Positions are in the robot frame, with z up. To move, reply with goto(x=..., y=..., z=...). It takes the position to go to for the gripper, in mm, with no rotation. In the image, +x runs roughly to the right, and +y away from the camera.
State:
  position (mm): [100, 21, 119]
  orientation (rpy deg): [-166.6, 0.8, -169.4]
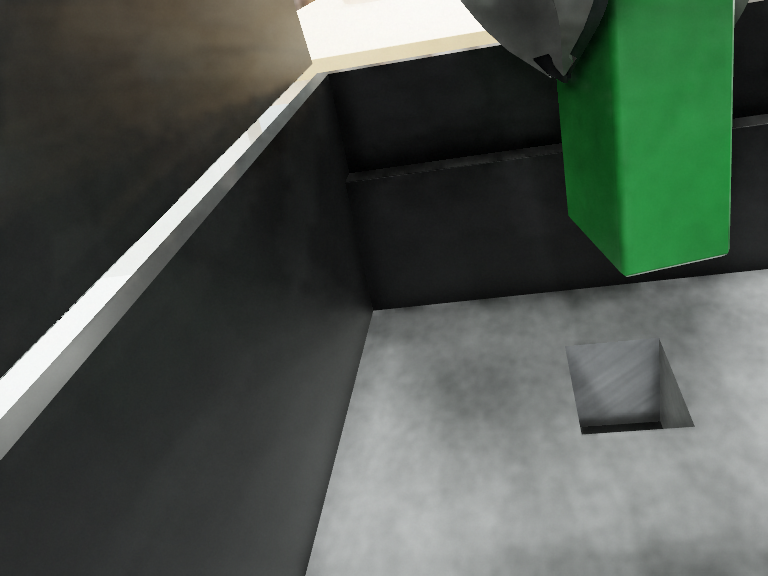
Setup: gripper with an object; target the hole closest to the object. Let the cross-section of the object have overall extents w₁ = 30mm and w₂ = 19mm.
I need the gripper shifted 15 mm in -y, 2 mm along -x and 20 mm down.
goto(x=98, y=6, z=99)
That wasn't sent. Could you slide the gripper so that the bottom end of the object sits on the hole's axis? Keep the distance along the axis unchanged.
goto(x=96, y=23, z=119)
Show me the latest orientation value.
[-166.6, 0.8, -169.4]
